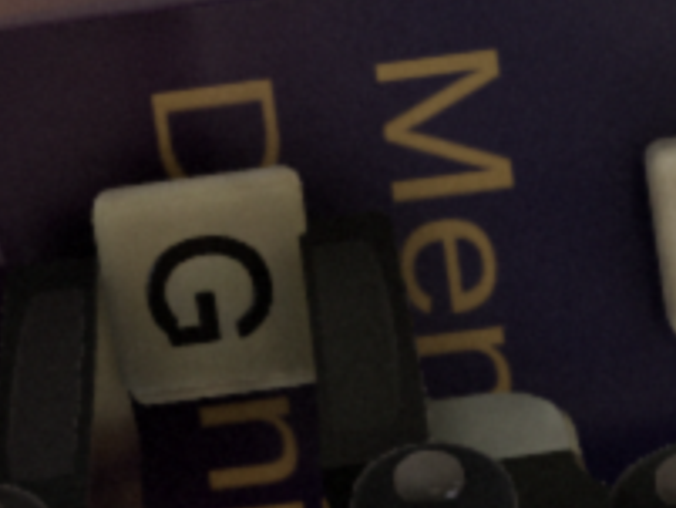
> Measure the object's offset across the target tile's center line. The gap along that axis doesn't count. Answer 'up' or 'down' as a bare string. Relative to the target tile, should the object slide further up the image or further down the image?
down
